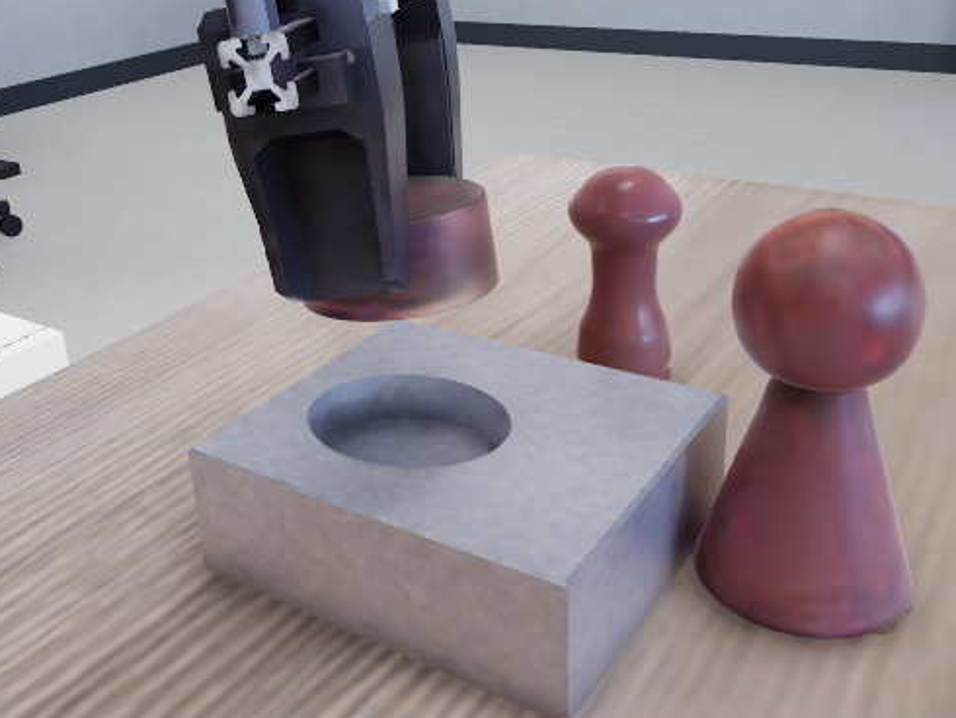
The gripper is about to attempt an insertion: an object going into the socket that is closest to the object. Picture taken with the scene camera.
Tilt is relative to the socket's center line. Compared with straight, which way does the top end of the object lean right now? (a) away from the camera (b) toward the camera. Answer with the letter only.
a
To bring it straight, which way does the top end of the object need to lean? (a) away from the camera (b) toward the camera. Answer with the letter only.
b
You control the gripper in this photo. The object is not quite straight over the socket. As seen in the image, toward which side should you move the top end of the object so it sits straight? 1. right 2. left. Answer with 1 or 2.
1
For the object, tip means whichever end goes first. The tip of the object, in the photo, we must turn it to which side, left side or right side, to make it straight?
left
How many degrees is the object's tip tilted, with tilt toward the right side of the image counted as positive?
6°
